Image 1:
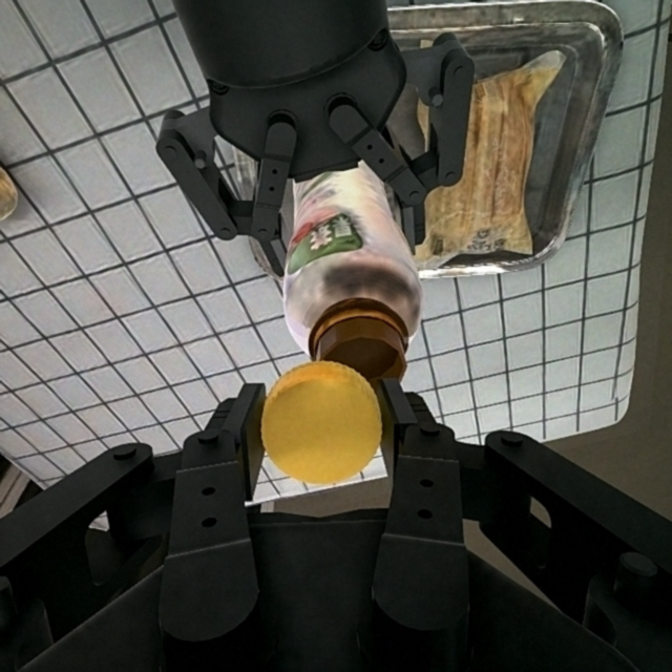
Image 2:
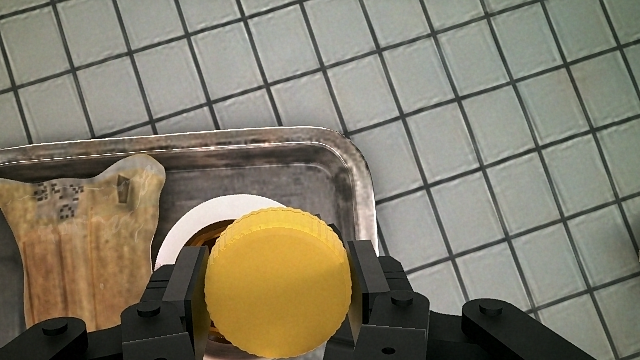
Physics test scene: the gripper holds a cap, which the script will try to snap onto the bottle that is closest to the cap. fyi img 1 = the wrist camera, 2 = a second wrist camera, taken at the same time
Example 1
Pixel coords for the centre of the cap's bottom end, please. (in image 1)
(321,414)

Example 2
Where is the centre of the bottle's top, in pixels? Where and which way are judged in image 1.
(361,369)

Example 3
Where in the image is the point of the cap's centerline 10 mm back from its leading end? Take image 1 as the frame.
(321,428)

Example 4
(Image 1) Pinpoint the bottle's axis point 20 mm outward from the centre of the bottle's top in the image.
(367,409)

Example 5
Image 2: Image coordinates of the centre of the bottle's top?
(229,282)

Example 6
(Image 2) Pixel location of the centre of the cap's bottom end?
(278,274)

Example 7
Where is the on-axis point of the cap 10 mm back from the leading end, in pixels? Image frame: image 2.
(278,289)

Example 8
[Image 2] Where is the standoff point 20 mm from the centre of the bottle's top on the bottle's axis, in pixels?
(222,284)

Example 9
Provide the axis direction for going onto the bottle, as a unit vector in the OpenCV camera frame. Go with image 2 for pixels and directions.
[-0.03, 0.12, 0.99]

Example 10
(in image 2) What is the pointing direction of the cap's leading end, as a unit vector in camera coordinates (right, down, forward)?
[-0.05, -0.27, 0.96]

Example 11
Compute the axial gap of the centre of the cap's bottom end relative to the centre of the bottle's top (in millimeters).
19.7 mm

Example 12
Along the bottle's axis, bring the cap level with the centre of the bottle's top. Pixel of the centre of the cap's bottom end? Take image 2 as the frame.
(280,272)

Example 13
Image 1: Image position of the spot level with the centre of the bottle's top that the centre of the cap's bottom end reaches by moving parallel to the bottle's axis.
(320,375)

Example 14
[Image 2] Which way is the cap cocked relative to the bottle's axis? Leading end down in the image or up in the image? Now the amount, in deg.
Up, 22 degrees

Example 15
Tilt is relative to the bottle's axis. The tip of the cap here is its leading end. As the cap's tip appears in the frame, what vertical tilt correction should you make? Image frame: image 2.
Tip tilted down

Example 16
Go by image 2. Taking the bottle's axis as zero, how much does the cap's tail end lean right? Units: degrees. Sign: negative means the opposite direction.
+1

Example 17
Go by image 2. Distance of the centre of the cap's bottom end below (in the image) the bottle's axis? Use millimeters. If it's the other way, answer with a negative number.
-2.9

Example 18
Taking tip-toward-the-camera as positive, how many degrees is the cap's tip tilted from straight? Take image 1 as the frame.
-22 degrees

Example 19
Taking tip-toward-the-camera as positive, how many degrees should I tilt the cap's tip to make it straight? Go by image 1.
22 degrees
